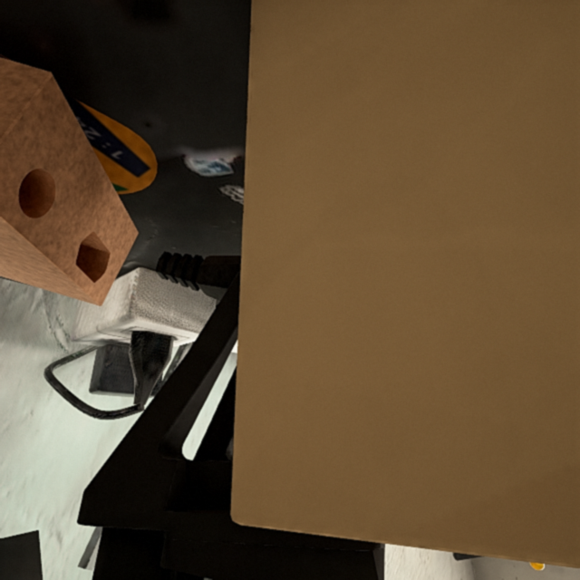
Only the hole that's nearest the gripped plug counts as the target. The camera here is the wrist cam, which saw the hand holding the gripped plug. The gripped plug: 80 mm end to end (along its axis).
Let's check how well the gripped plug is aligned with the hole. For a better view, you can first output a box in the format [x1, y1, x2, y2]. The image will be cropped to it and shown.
[10, 130, 260, 380]
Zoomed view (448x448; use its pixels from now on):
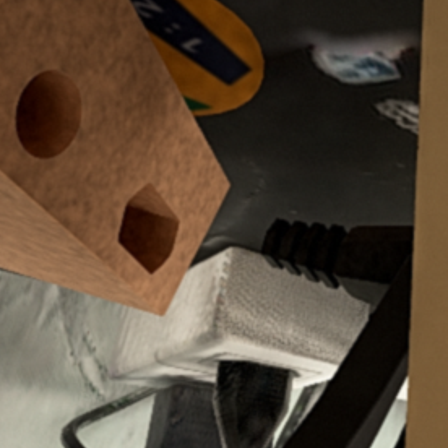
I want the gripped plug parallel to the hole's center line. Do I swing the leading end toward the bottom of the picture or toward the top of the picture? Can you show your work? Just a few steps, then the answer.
Leading end at [275, 243]
20 mm back along its center line: [357, 262]
If it were straight, that would be at [360, 268]
The difference has a component of 4.6 px toward the top of the picture
At about 4.54 px/mm, that's 4.6 / 4.54 = 1.0 mm
Its back end leans asin(1.0 / 20) = 3° that way, so its leading end points toward the bottom of the picture
Answer: up
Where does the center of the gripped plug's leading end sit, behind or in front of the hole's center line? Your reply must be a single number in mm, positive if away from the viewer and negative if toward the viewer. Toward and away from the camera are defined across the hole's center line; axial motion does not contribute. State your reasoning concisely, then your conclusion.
Leading end at [275, 243], hole at [150, 230]
Gap along the axis ≈ 29.6 mm
Pushed straight in, it lands at [149, 205]
Its miss has a component of 9.7 px toward the viewer
Scale that way ≈ 2.39 px/mm
Offset = 9.7 / 2.39 = 4.1 mm
Answer: -4.1
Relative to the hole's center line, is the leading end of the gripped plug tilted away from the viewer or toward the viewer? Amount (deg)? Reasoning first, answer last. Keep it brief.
Leading end at [275, 243]
20 mm back along its center line: [357, 262]
If it were straight, that would be at [360, 268]
The difference has a component of 3.6 px toward the viewer
At about 1.02 px/mm, that's 3.6 / 1.02 = 3.5 mm
Its back end leans asin(3.5 / 20) = 10° that way, so its leading end points away from the viewer
Answer: away, 10 degrees
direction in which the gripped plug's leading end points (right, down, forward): [-0.96, -0.22, 0.18]
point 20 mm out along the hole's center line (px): [234, 255]
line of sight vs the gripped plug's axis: 60 degrees
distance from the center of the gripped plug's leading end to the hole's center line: 6.7 mm
